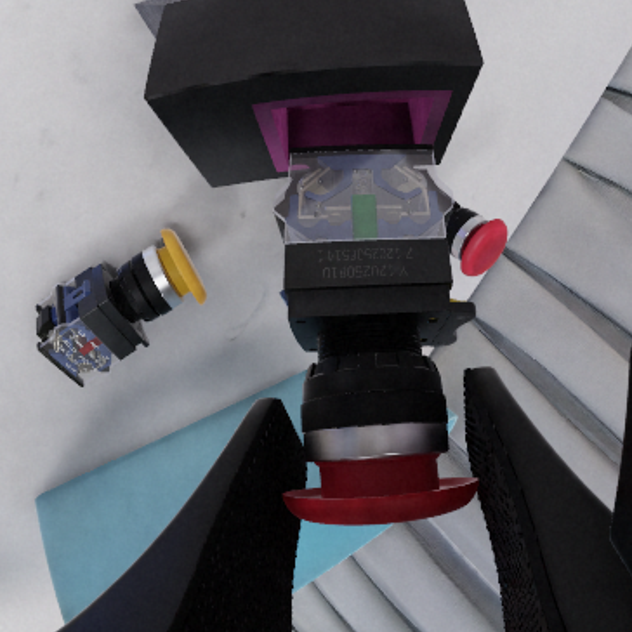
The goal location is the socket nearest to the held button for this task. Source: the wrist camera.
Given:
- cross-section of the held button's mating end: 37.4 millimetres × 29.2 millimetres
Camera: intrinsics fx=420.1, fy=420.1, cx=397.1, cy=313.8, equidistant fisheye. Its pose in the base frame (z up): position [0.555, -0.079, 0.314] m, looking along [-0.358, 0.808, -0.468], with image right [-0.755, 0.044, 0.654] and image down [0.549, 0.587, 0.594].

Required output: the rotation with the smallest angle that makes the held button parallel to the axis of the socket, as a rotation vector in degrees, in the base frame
[-10, -2, 8]

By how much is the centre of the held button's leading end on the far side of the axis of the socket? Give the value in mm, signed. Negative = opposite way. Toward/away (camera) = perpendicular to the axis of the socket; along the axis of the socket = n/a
-0.7

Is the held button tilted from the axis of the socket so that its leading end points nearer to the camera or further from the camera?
further

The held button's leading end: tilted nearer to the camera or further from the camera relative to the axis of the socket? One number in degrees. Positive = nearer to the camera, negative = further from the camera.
-13

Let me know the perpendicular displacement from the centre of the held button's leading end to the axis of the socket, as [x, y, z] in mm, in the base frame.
[0.5, 0.6, -0.8]

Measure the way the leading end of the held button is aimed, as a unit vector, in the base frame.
[-0.58, -0.30, -0.76]

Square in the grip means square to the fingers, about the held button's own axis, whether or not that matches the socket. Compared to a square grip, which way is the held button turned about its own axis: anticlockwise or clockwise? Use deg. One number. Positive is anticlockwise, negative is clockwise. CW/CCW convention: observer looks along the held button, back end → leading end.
-11

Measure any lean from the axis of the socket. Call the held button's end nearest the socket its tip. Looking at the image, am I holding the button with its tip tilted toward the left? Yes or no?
No

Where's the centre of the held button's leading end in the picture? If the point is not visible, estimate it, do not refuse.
(361, 183)

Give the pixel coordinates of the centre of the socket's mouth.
(352, 133)

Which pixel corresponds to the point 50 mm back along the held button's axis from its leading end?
(371, 384)

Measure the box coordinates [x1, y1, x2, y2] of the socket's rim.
[270, 97, 434, 166]

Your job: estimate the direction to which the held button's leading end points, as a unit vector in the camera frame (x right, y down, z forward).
[-0.07, -0.94, 0.32]

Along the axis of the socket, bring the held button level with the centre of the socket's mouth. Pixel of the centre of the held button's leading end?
(356, 131)

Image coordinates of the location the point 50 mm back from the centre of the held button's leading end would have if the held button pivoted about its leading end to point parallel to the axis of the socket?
(383, 386)
